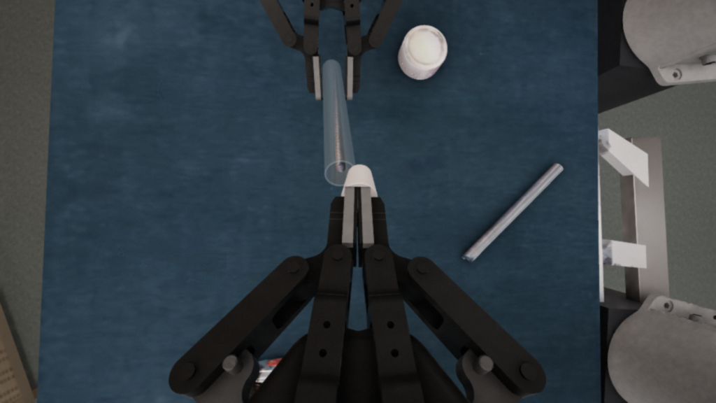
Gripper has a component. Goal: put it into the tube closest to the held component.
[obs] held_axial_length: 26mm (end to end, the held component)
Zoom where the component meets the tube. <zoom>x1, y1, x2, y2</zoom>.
<zoom>280, 110, 410, 240</zoom>
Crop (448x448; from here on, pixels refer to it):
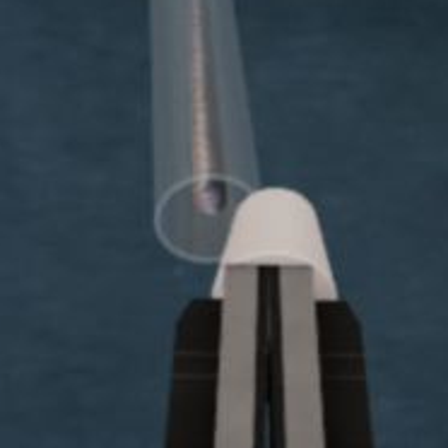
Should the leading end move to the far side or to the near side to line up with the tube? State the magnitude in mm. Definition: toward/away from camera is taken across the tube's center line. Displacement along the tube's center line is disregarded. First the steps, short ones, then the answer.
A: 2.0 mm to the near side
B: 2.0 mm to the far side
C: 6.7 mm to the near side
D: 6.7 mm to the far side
Leading end at [275, 222], tube at [210, 221]
Gap along the axis ≈ 5.4 mm
Pushed straight in, it lands at [272, 204]
Its miss has a component of 8.7 px to the near side
Scale that way ≈ 4.25 px/mm
Offset = 8.7 / 4.25 = 2.0 mm
Answer: B
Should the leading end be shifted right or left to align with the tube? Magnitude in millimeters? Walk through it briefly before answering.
Leading end at [275, 222], tube at [210, 221]
Gap along the axis ≈ 5.4 mm
Pushed straight in, it lands at [272, 204]
Its miss has a component of 64.0 px right
Scale that way ≈ 5.3 px/mm
Offset = 64.0 / 5.3 = 12.1 mm
Answer: left, 12.1 mm
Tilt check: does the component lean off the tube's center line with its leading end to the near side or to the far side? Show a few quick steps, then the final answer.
If it were straight, the component would be seen about 38° from end-on
It's seen about 32° from end-on
Its rear end leans 38 - 32 = 6° to the near side, so its leading end points to the far side
Answer: far side
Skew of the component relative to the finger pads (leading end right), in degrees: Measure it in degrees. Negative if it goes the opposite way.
1
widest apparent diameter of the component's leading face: 83 px
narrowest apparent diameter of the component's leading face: 70 px
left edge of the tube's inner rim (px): [161, 228]
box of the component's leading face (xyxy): [234, 185, 317, 256]
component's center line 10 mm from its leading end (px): [275, 252]
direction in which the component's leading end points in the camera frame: [0.01, -0.61, 0.79]
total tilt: 9°
